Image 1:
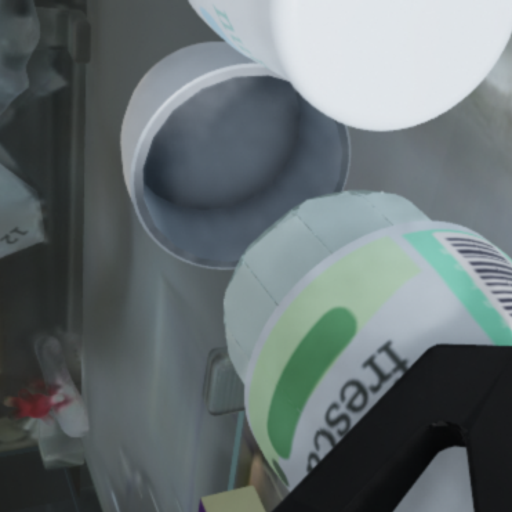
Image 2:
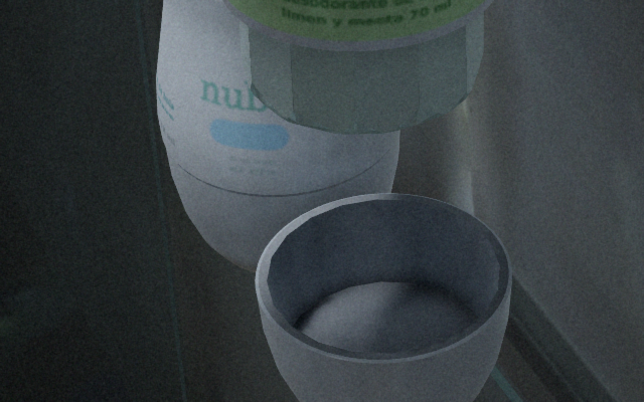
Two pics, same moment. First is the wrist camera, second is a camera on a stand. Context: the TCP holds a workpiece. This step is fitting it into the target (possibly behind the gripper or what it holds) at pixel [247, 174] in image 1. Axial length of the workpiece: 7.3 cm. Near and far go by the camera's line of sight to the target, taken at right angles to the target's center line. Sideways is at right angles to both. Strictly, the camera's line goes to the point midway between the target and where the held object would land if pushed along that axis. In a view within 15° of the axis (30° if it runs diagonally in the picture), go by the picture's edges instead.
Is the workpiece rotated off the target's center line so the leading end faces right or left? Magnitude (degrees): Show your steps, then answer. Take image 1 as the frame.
Leading end at (334, 294)
20 mm back along its center line: (384, 352)
If it were straight, that would be at (379, 357)
The difference has a component of 6.9 px right
At about 5.58 px/mm, that's 6.9 / 5.58 = 1.2 mm
Its back end leans asin(1.2 / 20) = 3° that way, so its leading end points left
So: Left, 3°
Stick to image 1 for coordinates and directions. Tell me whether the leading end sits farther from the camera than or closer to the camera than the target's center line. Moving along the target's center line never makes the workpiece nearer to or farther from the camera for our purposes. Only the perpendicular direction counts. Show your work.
Image 1: leading end at (334, 294), target at (247, 174)
Image 2: leading end at (362, 68), target at (383, 273)
Let g be the gap along the axis, d the offset away from image 1's camera, and s the offset to the right in image 1
s ≈ 0.1 mm
In image 1 it looks 27.7 mm out along the axis: 0.57 g + 0.82 d = 27.7
In image 2 it looks 40.2 mm out along the axis: 0.75 g - 0.31 d + 0.58 s = 40.2
Solving: g = 52.4 mm, d = -2.7 mm
So: Closer
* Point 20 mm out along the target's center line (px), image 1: (278, 217)
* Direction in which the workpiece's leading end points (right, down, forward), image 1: [-0.53, -0.55, 0.65]
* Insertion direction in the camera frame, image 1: [-0.48, -0.59, 0.65]
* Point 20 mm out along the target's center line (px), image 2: (379, 199)
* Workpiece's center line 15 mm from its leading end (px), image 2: (360, 2)
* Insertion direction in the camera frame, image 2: [0.05, 0.77, 0.64]
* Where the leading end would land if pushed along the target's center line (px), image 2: (372, 270)
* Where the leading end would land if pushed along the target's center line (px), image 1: (242, 166)
